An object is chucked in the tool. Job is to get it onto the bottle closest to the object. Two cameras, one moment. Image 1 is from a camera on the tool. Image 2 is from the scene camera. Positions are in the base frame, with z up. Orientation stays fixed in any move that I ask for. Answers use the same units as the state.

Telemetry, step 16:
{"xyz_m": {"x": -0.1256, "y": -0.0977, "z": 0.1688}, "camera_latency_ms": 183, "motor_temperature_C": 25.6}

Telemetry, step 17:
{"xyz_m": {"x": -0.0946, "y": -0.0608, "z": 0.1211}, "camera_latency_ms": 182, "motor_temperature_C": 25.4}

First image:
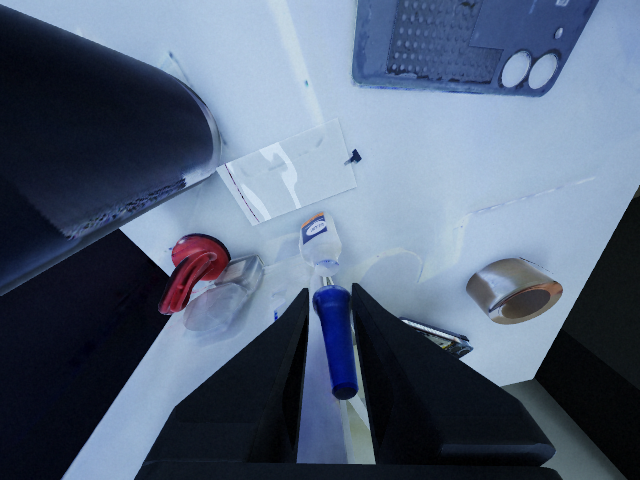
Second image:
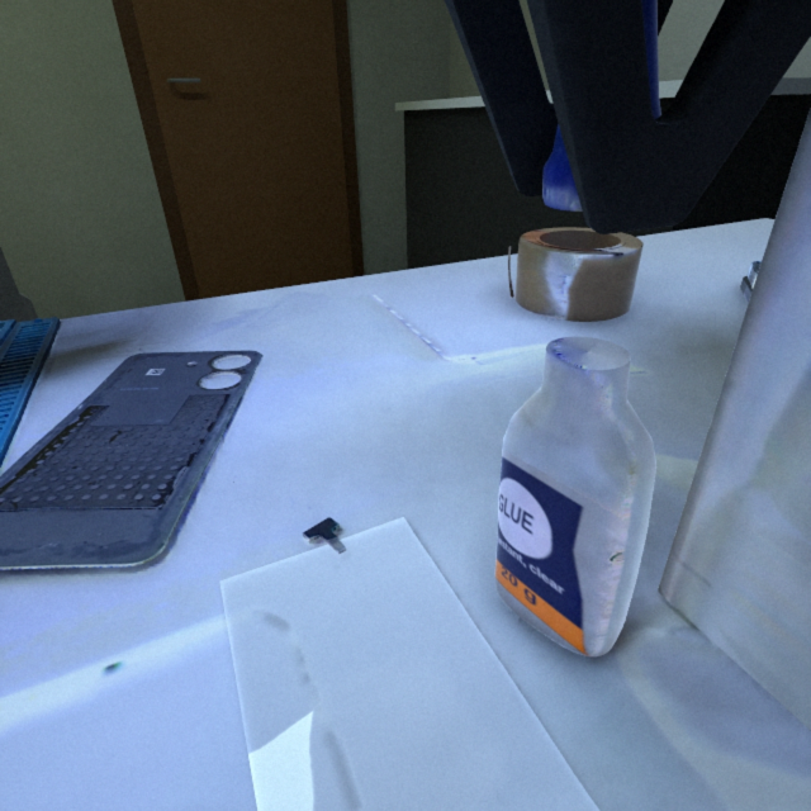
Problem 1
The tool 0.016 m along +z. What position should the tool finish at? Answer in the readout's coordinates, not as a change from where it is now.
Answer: {"x": -0.0946, "y": -0.0608, "z": 0.1371}
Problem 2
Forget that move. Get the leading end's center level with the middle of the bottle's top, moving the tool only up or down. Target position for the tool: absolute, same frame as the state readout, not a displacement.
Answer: {"x": -0.0946, "y": -0.0608, "z": 0.0908}
